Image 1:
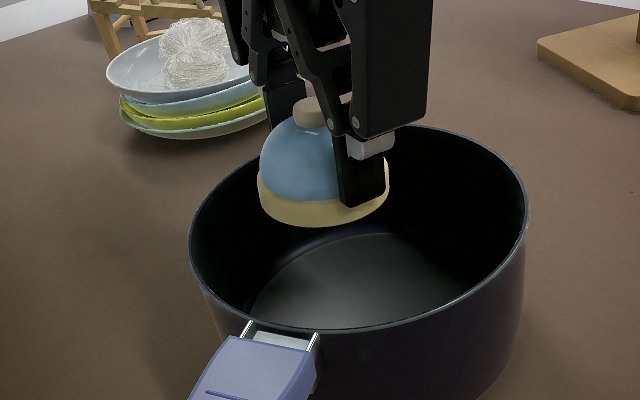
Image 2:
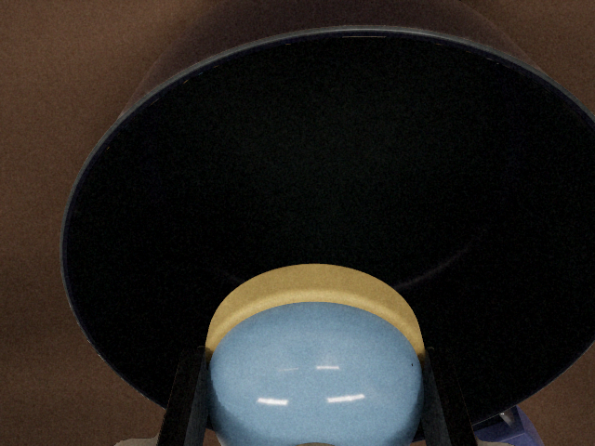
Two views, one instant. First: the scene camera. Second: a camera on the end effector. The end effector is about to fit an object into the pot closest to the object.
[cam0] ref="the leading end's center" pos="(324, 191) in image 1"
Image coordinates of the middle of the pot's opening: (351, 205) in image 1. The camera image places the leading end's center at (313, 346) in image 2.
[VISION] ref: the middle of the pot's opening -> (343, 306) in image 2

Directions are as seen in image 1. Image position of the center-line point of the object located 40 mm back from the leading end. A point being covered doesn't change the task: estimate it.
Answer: (315, 118)

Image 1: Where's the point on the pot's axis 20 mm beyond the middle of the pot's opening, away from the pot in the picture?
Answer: (346, 171)

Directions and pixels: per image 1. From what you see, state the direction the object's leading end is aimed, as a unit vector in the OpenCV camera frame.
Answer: [0.10, 0.85, 0.52]

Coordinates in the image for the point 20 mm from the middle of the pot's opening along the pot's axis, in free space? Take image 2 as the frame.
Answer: (348, 358)

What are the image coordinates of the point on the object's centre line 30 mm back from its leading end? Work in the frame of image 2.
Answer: (314, 432)

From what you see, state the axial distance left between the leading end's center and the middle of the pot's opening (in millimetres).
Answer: 8 mm

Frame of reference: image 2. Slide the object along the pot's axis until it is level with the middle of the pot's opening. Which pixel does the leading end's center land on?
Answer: (313, 325)

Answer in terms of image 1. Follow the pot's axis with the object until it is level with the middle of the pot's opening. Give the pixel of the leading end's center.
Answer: (327, 204)

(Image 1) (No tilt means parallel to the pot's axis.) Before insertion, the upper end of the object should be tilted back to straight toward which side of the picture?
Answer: Left

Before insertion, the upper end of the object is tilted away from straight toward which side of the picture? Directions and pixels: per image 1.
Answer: Right

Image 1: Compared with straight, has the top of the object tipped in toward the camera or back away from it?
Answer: It has tipped 3 degrees back away from the camera.

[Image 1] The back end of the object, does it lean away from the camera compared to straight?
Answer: Yes

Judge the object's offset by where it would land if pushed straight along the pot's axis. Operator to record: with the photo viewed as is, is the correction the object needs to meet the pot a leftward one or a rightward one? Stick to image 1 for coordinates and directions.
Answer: Rightward

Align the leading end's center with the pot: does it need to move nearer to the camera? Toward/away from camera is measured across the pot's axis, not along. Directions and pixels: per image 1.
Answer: Yes

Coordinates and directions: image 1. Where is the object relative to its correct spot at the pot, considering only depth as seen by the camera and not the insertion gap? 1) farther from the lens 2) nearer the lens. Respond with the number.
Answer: 1
